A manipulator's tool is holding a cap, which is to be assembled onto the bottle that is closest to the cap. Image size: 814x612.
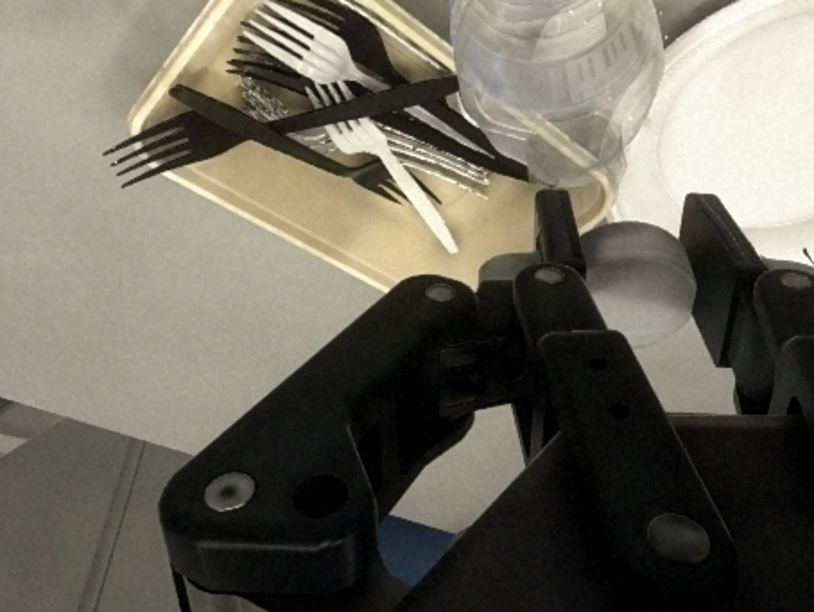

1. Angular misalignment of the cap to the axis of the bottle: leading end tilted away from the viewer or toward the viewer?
away
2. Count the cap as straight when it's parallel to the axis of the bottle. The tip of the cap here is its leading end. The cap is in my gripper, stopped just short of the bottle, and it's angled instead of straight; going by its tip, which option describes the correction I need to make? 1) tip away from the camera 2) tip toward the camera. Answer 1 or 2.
2
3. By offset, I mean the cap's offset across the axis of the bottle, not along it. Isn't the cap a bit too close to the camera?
No
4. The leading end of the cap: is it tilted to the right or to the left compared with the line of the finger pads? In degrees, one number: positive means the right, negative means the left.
-1
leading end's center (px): [620, 268]
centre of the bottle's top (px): [577, 174]
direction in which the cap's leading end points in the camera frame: [0.01, -0.64, 0.77]
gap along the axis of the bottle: 27 mm
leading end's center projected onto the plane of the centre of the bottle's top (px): [603, 188]
